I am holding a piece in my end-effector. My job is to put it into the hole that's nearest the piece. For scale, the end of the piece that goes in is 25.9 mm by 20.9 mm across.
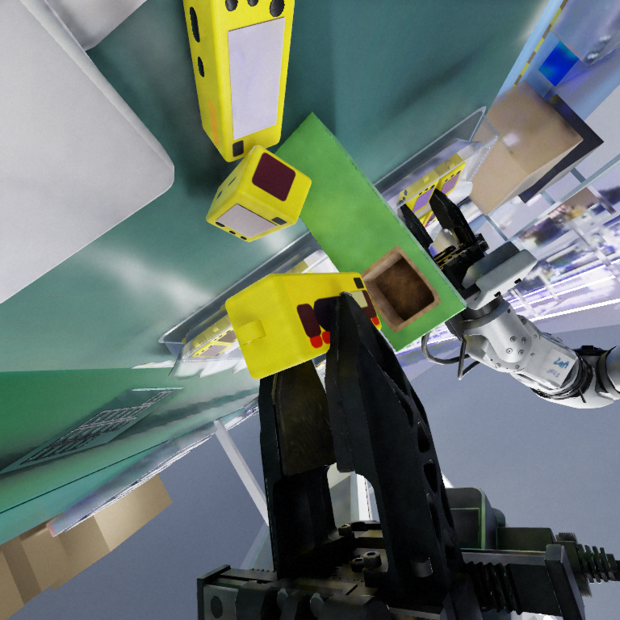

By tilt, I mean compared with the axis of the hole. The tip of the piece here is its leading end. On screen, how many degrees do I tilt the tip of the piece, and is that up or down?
2°, down
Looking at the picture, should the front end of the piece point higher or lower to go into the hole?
lower
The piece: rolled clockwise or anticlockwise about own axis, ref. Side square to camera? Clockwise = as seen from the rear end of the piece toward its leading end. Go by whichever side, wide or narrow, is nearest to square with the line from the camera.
anticlockwise
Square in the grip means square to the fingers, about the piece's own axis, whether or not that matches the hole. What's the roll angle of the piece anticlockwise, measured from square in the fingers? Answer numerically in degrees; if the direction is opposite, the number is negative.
3
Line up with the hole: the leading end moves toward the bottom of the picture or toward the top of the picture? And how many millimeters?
up, 7.6 mm
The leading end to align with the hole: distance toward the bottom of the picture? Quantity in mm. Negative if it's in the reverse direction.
-7.6
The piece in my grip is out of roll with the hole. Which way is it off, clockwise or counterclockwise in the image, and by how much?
Clockwise, by 13°.
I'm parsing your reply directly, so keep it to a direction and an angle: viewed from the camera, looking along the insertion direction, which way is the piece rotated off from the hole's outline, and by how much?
clockwise 13°
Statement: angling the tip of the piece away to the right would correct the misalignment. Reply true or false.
false
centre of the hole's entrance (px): (396, 289)
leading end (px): (352, 308)
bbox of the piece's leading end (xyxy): [322, 271, 384, 343]
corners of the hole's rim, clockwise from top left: (359, 280), (399, 249), (437, 299), (394, 328)
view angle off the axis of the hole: 11°
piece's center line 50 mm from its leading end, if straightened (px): (299, 320)
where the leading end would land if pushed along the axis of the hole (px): (365, 304)
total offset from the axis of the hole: 16.5 mm
